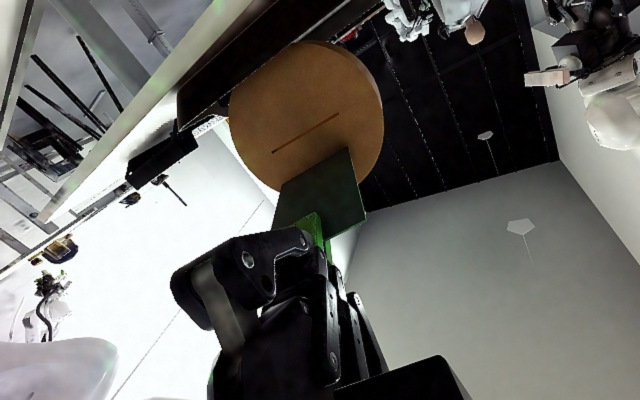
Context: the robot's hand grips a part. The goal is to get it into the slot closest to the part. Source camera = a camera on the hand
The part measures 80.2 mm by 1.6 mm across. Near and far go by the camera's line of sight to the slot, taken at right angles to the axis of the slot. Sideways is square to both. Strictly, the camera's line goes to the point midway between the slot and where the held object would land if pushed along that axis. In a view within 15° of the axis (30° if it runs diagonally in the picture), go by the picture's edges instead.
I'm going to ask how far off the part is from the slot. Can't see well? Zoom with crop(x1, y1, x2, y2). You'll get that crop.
crop(250, 60, 430, 240)
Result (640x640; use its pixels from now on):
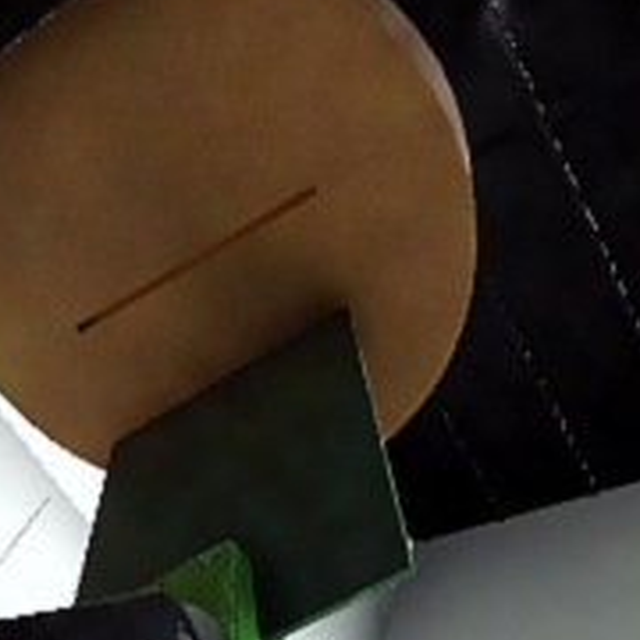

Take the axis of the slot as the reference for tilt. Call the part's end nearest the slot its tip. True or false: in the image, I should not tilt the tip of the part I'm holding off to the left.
True

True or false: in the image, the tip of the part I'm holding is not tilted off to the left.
False

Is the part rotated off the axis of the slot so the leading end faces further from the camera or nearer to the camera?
Further

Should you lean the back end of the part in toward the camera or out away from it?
away

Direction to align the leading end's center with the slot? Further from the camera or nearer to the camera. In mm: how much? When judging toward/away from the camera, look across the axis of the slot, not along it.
Nearer, 22.4 mm

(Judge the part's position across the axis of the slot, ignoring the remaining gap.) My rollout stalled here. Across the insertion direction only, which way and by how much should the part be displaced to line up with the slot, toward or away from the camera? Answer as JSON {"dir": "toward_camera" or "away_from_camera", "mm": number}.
{"dir": "toward_camera", "mm": 22.4}

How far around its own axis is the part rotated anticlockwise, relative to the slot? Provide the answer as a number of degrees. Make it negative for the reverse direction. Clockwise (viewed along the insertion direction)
0.1

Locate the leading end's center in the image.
[226, 378]

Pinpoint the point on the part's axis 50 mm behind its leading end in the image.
[222, 467]

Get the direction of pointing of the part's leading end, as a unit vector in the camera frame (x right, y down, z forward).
[0.00, -0.54, 0.84]

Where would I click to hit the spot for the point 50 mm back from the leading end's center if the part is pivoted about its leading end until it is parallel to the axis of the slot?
[188, 467]
